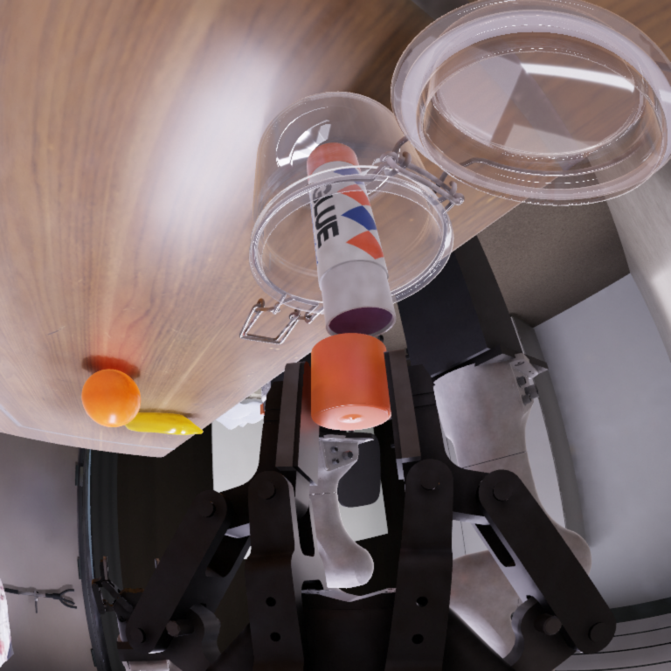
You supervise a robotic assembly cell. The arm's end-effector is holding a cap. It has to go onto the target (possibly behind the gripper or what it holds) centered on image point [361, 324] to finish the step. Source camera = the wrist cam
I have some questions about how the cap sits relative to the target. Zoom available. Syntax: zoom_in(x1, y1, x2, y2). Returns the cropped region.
zoom_in(250, 300, 440, 490)
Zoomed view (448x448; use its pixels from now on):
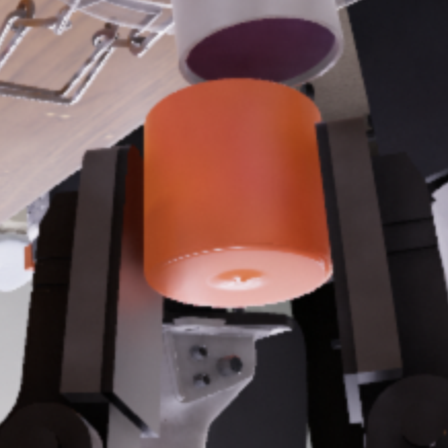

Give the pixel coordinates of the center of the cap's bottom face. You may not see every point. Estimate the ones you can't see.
(232, 127)

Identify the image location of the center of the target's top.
(261, 59)

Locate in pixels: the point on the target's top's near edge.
(257, 16)

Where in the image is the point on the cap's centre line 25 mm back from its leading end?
(240, 281)

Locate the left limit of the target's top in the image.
(178, 72)

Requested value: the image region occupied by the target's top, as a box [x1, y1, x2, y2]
[178, 14, 344, 96]

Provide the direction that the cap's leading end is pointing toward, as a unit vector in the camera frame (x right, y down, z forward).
[-0.03, -0.83, 0.55]

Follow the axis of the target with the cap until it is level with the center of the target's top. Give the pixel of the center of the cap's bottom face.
(226, 86)

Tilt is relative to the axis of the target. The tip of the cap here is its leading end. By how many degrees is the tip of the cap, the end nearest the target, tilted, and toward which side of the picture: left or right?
4° to the right

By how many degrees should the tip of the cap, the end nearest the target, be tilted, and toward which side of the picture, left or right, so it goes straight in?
4° to the left

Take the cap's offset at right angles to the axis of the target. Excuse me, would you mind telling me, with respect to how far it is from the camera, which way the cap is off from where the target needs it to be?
Too far from the camera

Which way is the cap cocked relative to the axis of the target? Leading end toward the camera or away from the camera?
away

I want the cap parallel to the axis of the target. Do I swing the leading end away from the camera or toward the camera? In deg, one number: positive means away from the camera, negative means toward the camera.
-7
